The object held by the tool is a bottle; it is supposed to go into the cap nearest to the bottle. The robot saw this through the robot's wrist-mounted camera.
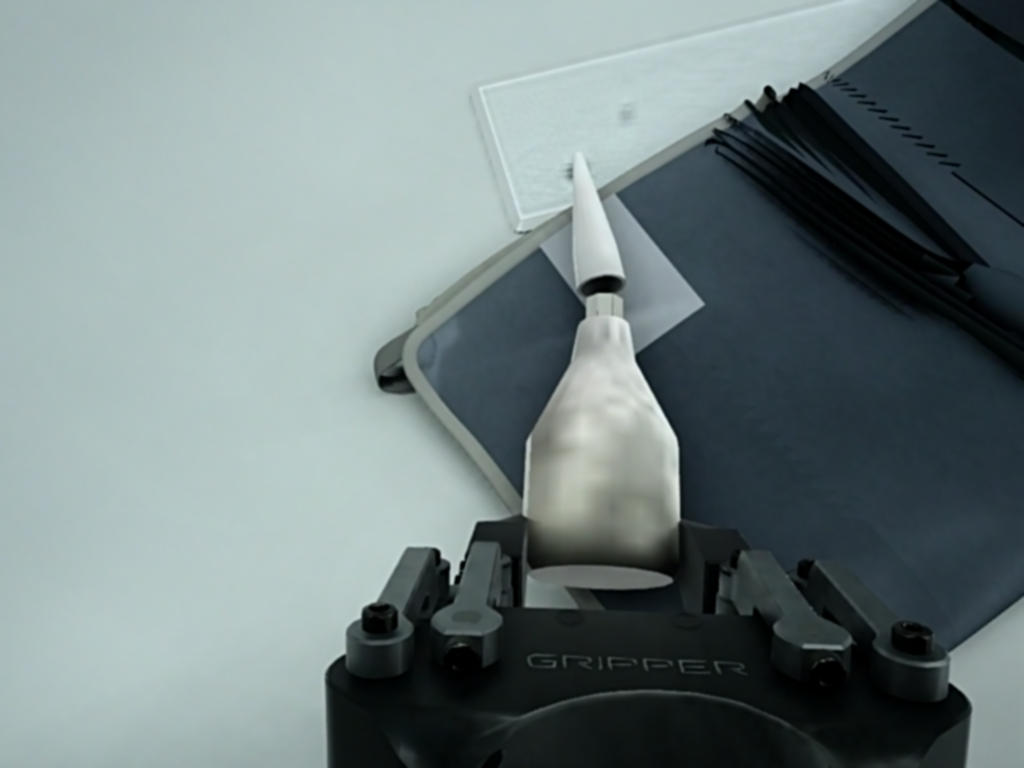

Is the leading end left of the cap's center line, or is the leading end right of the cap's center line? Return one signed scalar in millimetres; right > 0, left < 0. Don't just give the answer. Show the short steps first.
Leading end at (604, 301), cap at (601, 286)
Gap along the axis ≈ 5.0 mm
Pushed straight in, it lands at (601, 287)
Its miss has a component of 0.1 px right
Scale that way ≈ 3.21 px/mm
Offset = 0.1 / 3.21 = 0.0 mm
Answer: 0.0
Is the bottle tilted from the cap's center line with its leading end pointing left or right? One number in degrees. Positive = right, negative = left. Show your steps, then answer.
Leading end at (604, 301)
50 mm back along its center line: (601, 454)
If it were straight, that would be at (631, 454)
The difference has a component of 29.5 px left
At about 3.49 px/mm, that's 29.5 / 3.49 = 8.5 mm
Its tail end leans asin(8.5 / 50) = 10° that way, so its leading end points right
Answer: 10
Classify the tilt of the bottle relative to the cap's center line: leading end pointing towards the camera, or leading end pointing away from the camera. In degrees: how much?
2° away
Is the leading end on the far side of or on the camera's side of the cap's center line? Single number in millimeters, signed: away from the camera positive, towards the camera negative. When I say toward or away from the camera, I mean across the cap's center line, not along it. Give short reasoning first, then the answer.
Leading end at (604, 301), cap at (601, 286)
Gap along the axis ≈ 5.0 mm
Pushed straight in, it lands at (601, 287)
Its miss has a component of 1.1 px away from the camera
Scale that way ≈ 1.49 px/mm
Offset = 1.1 / 1.49 = 0.7 mm
Answer: 0.7
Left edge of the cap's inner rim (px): (580, 291)
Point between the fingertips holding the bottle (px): (598, 520)
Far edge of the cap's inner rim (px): (603, 296)
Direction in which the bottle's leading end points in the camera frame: [0.06, -0.92, 0.38]
